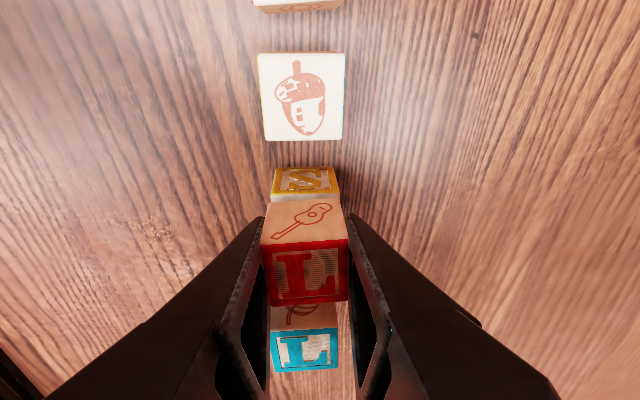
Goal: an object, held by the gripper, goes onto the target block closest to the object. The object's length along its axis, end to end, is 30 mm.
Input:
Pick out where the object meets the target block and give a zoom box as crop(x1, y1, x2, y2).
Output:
crop(220, 170, 350, 300)
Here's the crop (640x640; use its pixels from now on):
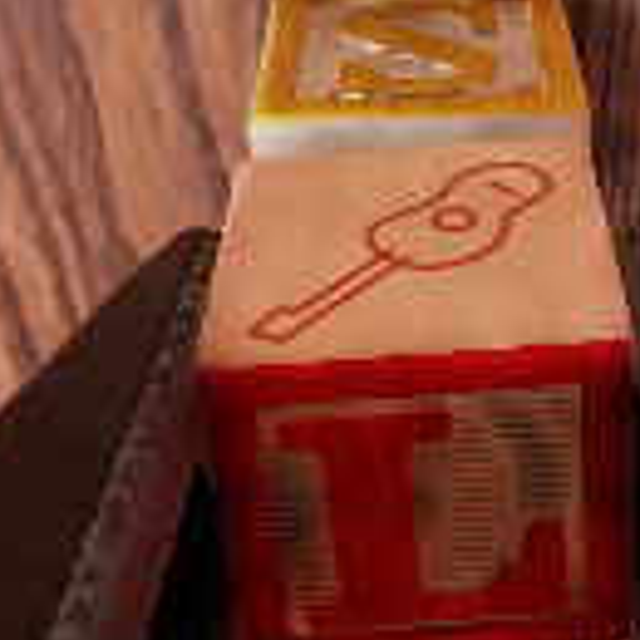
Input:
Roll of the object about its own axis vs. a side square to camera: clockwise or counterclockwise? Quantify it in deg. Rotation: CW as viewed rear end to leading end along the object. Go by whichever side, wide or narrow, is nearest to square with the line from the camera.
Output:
counterclockwise, 2.9 degrees
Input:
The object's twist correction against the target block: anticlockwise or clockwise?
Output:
The twist correction is clockwise.
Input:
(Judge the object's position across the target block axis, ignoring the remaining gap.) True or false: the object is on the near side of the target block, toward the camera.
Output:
False
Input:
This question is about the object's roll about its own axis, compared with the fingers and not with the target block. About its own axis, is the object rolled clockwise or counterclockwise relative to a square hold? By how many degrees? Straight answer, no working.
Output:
counterclockwise, 2.4 degrees
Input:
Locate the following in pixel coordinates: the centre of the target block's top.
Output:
(424, 260)
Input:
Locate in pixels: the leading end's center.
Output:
(423, 286)
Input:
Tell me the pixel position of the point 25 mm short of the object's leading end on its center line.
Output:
(428, 476)
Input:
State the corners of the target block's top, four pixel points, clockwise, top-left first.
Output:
(243, 119), (594, 109), (583, 384), (272, 396)
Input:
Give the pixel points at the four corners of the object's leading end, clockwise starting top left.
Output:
(235, 153), (585, 129), (590, 405), (278, 428)
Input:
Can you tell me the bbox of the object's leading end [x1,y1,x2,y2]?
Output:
[235, 129, 590, 428]
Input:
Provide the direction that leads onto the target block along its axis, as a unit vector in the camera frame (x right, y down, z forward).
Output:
[-0.06, -0.49, 0.87]
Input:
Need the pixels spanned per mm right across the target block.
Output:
11.0
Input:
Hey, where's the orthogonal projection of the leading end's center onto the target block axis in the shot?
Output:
(425, 272)
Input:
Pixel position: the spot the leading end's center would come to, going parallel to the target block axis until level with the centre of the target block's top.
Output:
(423, 274)
